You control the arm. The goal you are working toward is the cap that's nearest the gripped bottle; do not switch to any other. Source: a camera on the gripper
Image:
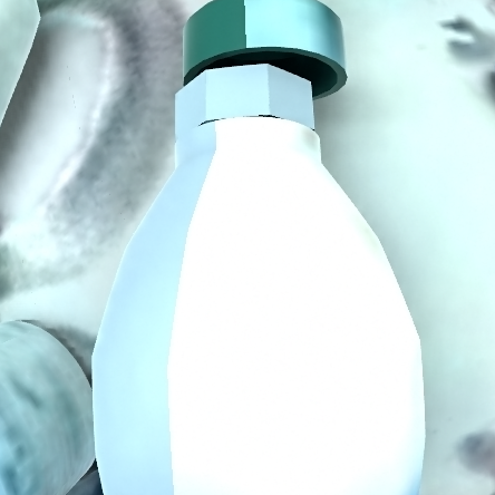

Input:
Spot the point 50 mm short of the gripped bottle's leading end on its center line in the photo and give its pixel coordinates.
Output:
[254, 327]

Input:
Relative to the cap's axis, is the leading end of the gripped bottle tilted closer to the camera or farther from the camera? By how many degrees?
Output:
Farther, 6 deg

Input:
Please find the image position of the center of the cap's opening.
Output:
[265, 81]

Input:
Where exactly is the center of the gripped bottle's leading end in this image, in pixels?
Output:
[245, 96]

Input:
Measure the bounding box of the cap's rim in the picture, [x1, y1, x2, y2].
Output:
[192, 51, 337, 104]

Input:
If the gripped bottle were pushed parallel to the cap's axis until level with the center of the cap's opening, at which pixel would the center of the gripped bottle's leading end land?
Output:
[244, 81]

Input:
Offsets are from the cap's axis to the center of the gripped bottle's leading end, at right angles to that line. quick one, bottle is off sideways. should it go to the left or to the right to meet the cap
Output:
to the right

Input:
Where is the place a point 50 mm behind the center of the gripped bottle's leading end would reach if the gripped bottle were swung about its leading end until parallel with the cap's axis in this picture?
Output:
[254, 323]
